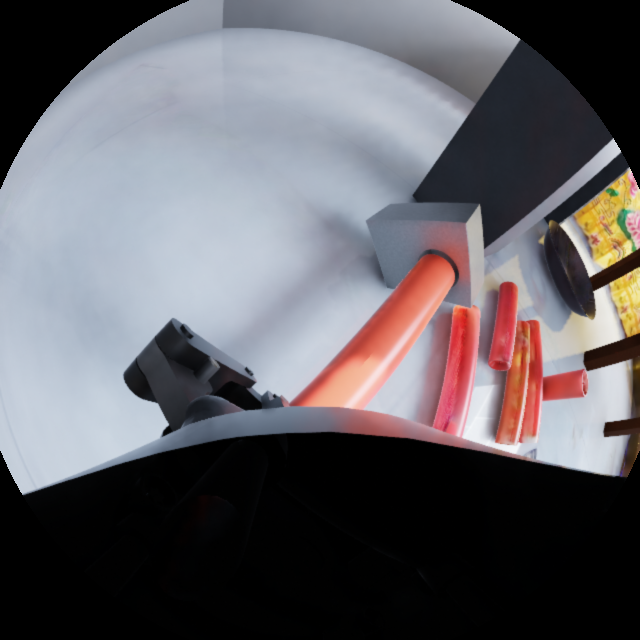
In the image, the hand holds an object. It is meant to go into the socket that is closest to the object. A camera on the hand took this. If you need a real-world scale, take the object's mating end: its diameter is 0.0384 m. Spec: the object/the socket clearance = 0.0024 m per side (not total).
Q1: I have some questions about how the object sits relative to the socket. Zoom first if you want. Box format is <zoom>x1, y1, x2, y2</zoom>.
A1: <zoom>320, 250, 480, 410</zoom>
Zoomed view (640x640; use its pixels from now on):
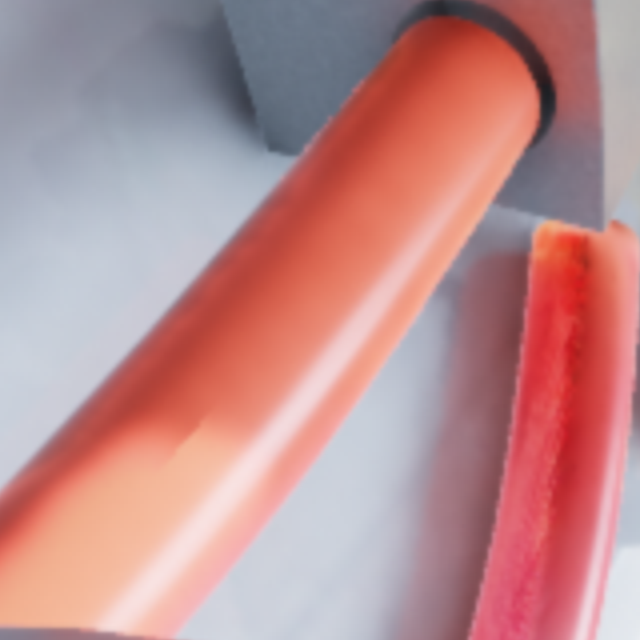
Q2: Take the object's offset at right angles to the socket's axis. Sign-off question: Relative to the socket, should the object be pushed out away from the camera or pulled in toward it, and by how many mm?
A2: In toward the camera, 2 mm
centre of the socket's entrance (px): (471, 79)
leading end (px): (466, 86)
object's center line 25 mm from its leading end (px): (420, 147)
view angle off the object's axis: 43 degrees
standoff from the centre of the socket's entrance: 1 mm
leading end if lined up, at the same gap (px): (470, 80)
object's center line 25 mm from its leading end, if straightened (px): (421, 146)
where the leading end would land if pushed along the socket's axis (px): (467, 84)
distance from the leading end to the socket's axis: 2 mm
